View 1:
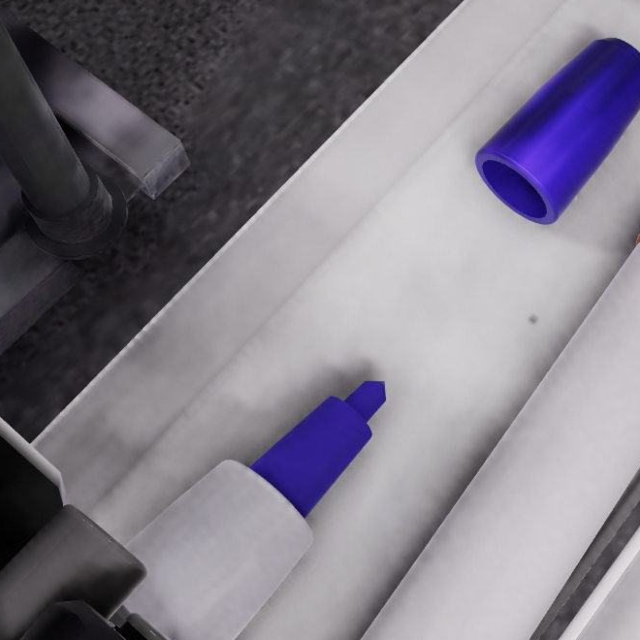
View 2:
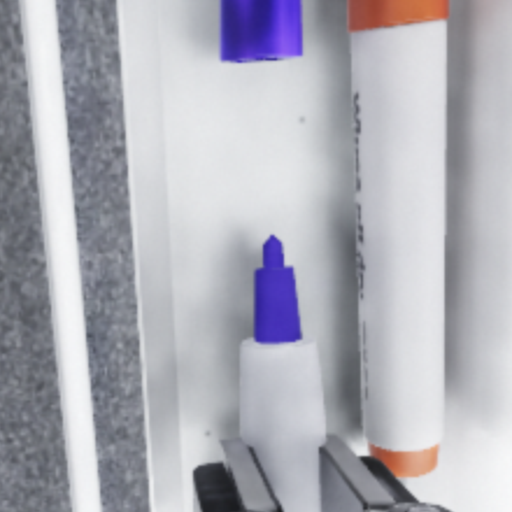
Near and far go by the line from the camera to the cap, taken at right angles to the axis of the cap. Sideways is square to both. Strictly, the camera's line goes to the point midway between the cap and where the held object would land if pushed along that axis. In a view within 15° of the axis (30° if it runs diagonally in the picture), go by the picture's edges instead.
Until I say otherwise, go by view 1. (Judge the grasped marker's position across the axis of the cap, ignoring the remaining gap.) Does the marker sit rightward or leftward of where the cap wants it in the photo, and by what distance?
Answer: Rightward, 3.9 mm
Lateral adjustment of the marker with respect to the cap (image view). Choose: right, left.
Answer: Left
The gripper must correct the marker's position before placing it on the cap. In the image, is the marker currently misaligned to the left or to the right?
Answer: To the right
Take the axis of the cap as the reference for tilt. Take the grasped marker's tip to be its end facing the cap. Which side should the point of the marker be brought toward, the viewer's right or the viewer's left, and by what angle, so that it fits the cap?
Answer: The viewer's left, 3°
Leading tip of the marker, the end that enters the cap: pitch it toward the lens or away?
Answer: Toward the lens
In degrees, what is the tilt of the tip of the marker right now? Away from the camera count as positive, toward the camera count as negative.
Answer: +8°
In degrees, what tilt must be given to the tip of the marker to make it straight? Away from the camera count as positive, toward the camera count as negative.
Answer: -8°
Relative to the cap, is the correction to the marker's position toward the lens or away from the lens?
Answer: Toward the lens
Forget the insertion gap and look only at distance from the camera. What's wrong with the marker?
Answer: Too far from the camera.
